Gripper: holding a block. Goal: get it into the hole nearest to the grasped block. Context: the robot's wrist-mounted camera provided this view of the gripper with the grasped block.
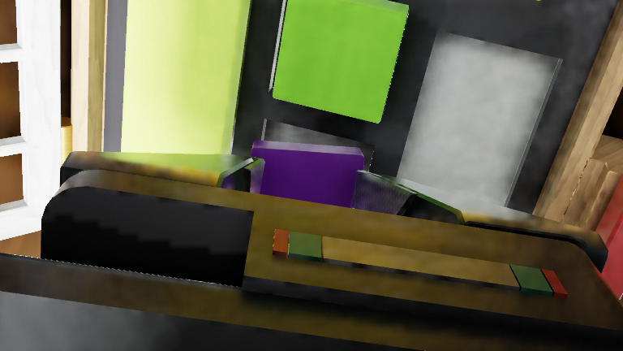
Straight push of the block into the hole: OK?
No. Tilt the block's tail end 6.3° to the left and 18.2° away from the viewer, pivoting on its leading end. Turn it 6.8° clockwise, as seen from its tail end. Then push it straight in.
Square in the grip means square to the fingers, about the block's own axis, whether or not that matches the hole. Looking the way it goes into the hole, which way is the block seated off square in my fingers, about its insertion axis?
Counterclockwise
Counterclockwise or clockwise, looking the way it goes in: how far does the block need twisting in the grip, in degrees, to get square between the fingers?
clockwise, 5.0 degrees
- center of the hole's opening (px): (309, 180)
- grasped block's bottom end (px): (303, 195)
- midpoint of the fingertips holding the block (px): (305, 195)
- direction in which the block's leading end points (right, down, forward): [-0.03, -0.23, 0.97]
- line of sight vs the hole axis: 30.5°
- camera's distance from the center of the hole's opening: 18.6 cm
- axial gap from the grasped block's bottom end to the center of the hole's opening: 8.8 mm
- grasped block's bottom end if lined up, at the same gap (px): (303, 196)
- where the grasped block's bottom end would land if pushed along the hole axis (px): (309, 178)
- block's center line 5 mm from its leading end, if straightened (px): (299, 204)
